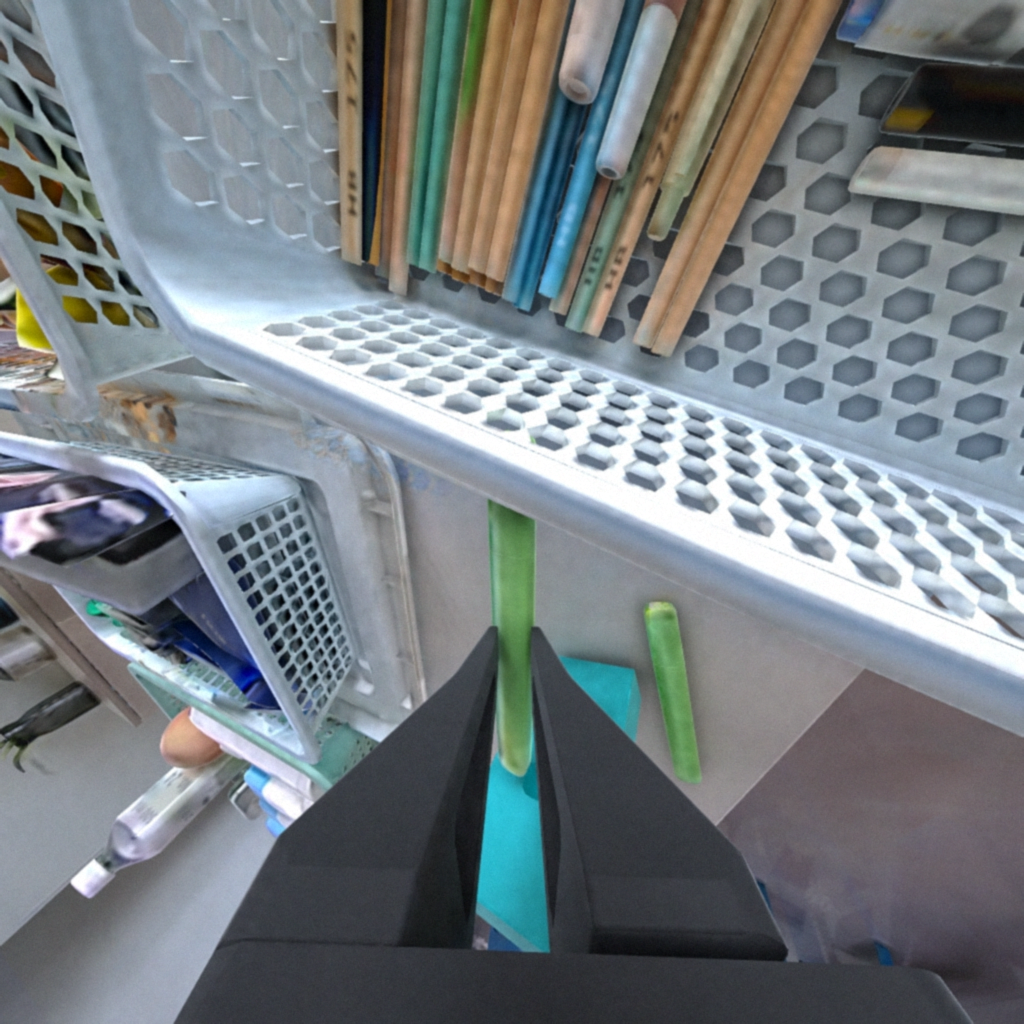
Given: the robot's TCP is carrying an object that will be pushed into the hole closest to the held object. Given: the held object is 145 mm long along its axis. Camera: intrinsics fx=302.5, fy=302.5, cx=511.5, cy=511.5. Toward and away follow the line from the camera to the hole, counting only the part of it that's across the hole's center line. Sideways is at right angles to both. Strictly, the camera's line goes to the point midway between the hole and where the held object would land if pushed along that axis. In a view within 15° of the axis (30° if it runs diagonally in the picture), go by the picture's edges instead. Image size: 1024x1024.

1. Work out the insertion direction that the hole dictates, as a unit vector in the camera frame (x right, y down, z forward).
[0.30, 0.90, 0.32]
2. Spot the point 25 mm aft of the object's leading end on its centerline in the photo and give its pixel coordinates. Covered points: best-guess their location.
(514, 724)
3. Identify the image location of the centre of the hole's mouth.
(543, 782)
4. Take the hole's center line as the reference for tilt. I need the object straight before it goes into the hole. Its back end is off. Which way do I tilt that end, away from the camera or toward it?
Away from the camera.
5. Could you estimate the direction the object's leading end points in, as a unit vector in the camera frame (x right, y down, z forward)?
[0.01, 0.94, 0.34]
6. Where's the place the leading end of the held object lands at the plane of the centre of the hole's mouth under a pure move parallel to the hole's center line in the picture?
(526, 788)
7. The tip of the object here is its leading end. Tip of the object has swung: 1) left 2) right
1
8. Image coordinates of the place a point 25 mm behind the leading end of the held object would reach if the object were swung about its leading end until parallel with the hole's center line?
(497, 726)
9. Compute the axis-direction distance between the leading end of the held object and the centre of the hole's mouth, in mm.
17.9 mm
